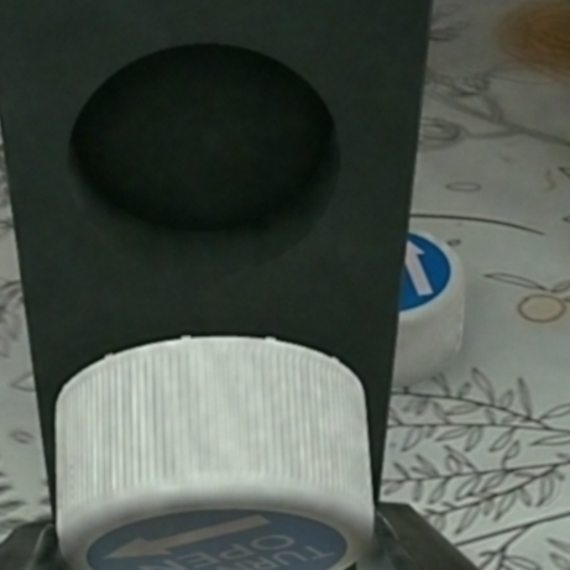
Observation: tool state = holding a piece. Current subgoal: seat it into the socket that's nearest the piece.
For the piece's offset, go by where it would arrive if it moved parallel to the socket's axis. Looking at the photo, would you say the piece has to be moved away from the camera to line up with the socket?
No

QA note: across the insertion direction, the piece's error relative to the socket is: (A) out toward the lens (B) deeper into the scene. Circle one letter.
B

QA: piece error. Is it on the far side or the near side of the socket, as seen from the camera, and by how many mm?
Far side, 3 mm

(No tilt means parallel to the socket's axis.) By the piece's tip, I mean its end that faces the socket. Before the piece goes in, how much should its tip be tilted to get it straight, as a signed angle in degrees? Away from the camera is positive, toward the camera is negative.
+22°
